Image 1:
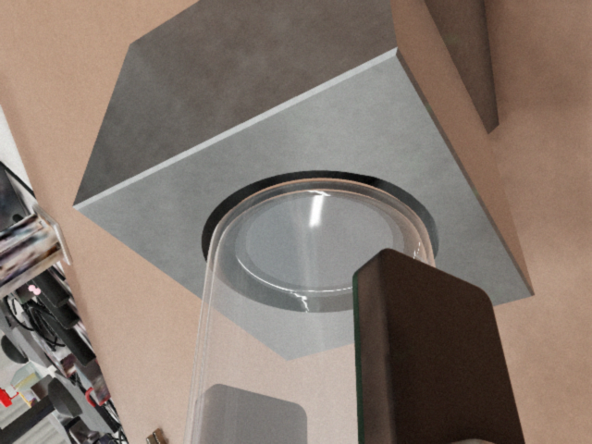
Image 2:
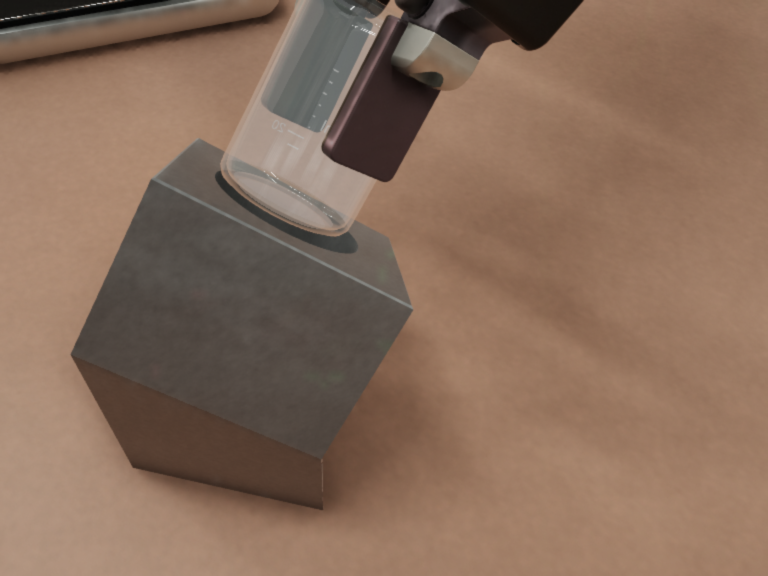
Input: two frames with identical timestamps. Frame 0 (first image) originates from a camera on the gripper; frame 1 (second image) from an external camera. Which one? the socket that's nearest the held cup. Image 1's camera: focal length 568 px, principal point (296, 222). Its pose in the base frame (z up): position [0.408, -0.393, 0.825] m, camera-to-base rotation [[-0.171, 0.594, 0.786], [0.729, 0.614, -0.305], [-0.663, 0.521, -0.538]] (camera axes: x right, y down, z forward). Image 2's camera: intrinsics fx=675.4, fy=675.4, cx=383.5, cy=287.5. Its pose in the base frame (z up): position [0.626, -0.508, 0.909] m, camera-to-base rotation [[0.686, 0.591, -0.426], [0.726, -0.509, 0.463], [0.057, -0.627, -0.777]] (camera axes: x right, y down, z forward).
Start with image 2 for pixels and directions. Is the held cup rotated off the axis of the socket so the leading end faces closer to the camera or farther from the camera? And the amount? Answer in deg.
closer, 1 deg
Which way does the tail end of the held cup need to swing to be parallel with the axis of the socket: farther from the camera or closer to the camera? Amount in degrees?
closer, 1 deg
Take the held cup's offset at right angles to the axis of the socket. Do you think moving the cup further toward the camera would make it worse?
No
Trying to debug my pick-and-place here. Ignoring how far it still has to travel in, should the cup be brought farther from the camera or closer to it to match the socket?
Closer
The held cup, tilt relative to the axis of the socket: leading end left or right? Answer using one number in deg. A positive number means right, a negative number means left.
0
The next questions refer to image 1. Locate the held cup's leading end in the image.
(318, 244)
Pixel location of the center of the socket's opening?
(319, 252)
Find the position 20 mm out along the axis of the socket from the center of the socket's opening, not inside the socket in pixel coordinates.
(320, 339)
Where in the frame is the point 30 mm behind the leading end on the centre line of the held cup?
(322, 385)
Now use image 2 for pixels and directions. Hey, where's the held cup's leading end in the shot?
(281, 204)
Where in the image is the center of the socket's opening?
(289, 210)
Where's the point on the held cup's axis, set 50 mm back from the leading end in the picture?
(360, 55)
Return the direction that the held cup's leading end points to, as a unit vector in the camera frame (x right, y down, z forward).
[-0.50, 0.83, 0.25]
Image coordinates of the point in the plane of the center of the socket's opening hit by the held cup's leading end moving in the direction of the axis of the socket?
(281, 205)
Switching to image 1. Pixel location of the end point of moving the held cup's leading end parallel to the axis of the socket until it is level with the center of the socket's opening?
(318, 243)
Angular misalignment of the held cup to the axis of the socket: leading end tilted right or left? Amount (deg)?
left, 1 deg
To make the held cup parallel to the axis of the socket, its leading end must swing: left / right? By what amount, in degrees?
right, 1 deg
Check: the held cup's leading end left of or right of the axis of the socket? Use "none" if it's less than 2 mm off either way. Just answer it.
none
